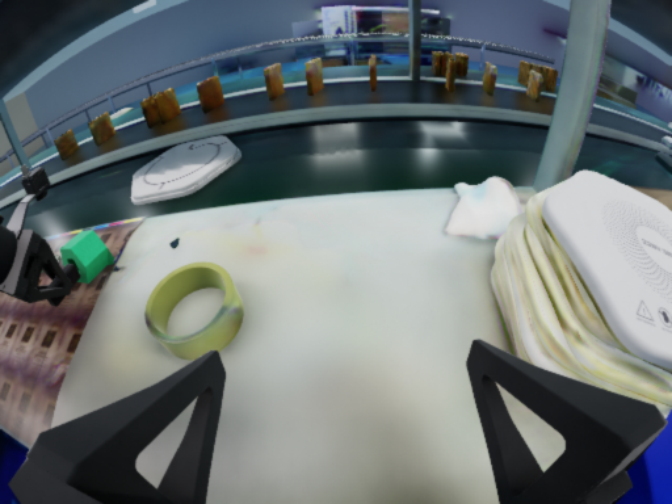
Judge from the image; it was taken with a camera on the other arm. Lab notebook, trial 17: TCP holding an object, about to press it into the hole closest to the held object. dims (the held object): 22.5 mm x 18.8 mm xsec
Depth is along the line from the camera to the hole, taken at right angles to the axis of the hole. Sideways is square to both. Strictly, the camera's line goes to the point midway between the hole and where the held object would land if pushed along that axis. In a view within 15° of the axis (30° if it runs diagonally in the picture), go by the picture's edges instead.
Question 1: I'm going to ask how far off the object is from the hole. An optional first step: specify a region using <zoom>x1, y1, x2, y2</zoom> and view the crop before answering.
<zoom>0, 210, 140, 350</zoom>
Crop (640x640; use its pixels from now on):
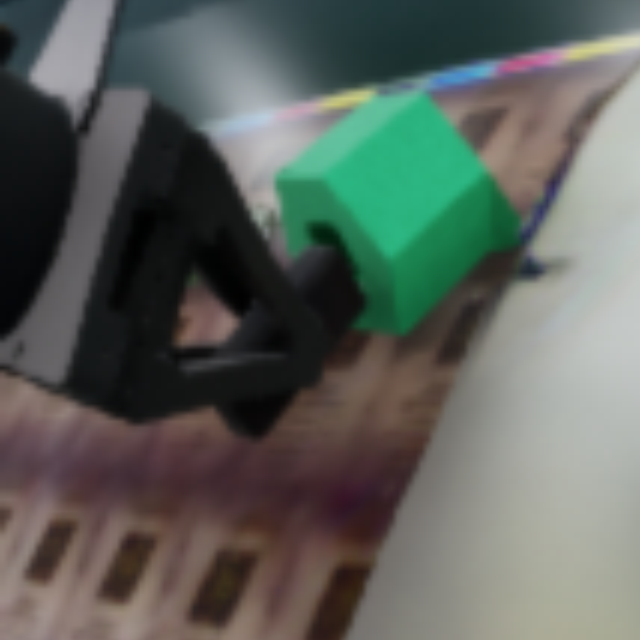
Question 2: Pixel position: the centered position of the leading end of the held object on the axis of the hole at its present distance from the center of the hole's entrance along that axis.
[332, 259]
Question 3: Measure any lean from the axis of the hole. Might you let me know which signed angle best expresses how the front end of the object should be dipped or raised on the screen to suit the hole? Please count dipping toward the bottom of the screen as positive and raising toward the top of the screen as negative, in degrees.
+5°
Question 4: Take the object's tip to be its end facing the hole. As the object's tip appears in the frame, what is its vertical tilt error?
Tip tilted up
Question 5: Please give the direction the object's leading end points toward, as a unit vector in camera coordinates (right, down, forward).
[0.06, -0.61, 0.79]
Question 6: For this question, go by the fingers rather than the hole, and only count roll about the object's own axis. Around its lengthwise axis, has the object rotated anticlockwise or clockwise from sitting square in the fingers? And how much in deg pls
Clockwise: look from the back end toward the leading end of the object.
Can't tell exactly from this view: probably between 17 degrees clockwise and 20 degrees anticlockwise. A closer look or another angle would help.
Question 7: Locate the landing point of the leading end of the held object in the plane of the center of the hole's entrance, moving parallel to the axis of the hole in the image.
[344, 268]
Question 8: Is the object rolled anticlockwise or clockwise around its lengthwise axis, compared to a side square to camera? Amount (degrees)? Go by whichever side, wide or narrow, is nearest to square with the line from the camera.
Unclear from this view: probably between 45 degrees clockwise and 8 degrees clockwise. A closer look or another angle would help.
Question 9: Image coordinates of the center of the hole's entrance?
[335, 257]
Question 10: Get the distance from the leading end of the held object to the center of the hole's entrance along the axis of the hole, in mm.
1.2 mm
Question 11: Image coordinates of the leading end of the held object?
[341, 271]
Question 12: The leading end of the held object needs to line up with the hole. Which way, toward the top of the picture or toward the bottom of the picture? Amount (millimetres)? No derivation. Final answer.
Up, 4.2 mm
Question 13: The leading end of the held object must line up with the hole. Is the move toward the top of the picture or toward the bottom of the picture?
Up
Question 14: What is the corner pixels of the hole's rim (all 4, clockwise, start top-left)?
[302, 221], [334, 222], [369, 292], [337, 289]
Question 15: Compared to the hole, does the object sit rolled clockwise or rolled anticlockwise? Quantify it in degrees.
Hard to tell from this view: somewhere between 21 degrees clockwise and 16 degrees anticlockwise. A closer look or another angle would help.
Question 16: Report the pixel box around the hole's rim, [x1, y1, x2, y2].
[302, 221, 369, 292]
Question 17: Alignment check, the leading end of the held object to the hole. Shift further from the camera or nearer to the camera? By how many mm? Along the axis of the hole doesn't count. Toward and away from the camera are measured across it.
Hard to tell from this view: probably between 12.0 mm nearer and 6.0 mm further. I'd look again from closer, or from another side.
